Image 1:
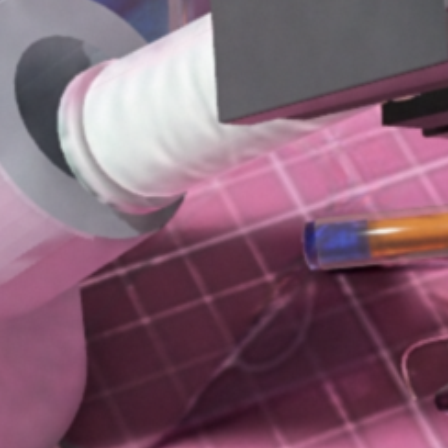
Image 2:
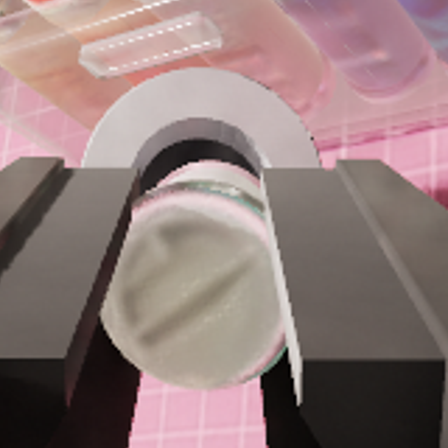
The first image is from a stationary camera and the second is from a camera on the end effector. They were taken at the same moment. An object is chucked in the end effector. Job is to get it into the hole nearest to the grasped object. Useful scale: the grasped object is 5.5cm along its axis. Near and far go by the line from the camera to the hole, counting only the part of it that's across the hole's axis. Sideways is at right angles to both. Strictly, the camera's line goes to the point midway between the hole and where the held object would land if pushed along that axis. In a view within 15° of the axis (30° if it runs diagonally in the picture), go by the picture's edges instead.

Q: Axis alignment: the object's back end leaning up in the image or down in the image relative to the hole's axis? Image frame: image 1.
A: Down
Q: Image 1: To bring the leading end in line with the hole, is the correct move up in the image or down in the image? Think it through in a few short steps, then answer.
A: Leading end at [118, 141], hole at [84, 111]
Gap along the axis ≈ 3.2 mm
Pushed straight in, it lands at [103, 152]
Its miss has a component of 44.3 px down in the image
Scale that way ≈ 7.82 px/mm
Offset = 44.3 / 7.82 = 5.7 mm
Answer: Up
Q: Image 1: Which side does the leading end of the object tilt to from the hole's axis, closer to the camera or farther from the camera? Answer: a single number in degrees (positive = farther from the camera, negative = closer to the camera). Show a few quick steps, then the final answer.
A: Leading end at [118, 141]
10 mm back along its center line: [165, 116]
If it were straight, that would be at [166, 108]
The difference has a component of 5.4 px closer to the camera
At about 5.42 px/mm, that's 5.4 / 5.42 = 1.0 mm
Its back end leans asin(1.0 / 10) = 6° that way, so its leading end points farther from the camera
Answer: 6
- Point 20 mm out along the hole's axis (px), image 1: [180, 43]
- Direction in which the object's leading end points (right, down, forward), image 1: [-0.65, 0.33, 0.69]
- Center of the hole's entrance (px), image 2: [202, 192]
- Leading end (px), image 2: [213, 230]
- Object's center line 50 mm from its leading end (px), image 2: [195, 267]
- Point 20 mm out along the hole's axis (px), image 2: [203, 180]
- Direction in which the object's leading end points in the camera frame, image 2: [0.01, -0.16, 0.99]
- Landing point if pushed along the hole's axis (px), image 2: [212, 231]
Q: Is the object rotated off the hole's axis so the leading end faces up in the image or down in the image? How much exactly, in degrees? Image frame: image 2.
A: Up, 6°
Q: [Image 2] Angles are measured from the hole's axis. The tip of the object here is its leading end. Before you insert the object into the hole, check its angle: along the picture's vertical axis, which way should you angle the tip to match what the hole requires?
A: Down
